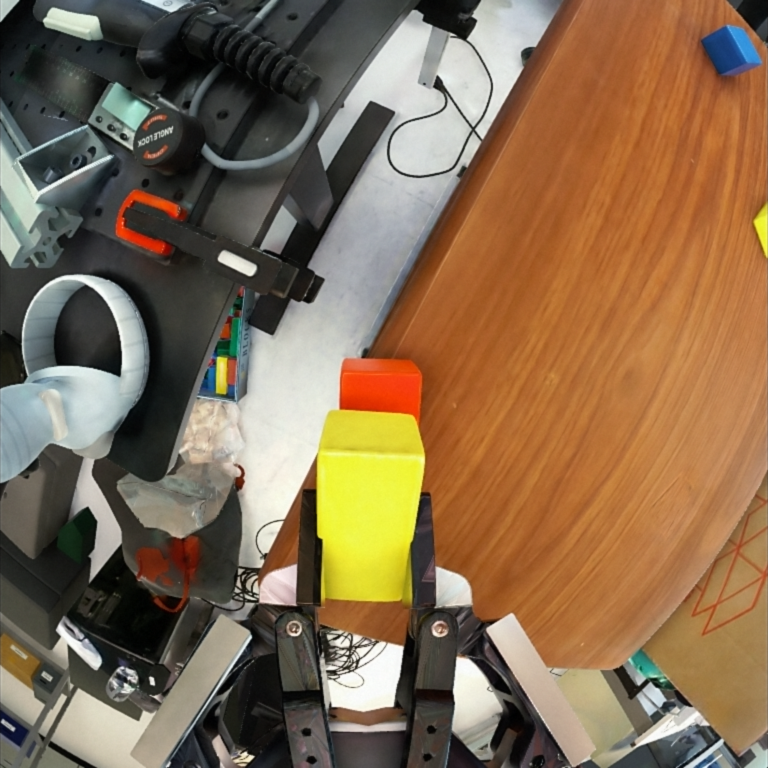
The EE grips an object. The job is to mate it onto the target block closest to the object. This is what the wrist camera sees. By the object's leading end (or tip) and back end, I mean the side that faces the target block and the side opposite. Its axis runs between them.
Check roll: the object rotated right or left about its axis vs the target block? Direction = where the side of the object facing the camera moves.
Right
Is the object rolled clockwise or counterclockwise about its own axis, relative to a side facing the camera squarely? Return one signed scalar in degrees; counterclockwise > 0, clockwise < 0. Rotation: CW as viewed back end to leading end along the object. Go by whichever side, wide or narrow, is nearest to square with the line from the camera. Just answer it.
-3.7
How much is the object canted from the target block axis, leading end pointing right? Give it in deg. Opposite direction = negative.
1.7
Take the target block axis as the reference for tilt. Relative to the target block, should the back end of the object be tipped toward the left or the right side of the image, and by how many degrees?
Toward the right side, 1.7 degrees
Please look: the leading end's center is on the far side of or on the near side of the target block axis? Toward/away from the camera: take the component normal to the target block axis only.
Far side
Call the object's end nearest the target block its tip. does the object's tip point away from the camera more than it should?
no
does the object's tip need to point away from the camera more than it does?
yes
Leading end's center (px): (366, 486)
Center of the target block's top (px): (377, 451)
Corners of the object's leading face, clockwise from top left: (327, 407), (415, 412), (397, 548), (325, 545)
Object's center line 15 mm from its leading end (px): (366, 511)
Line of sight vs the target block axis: 23.7°
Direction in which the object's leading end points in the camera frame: [-0.04, -0.31, 0.95]
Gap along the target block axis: 8.5 mm
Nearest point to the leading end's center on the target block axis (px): (379, 460)
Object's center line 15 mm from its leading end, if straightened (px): (367, 508)
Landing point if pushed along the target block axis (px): (365, 476)
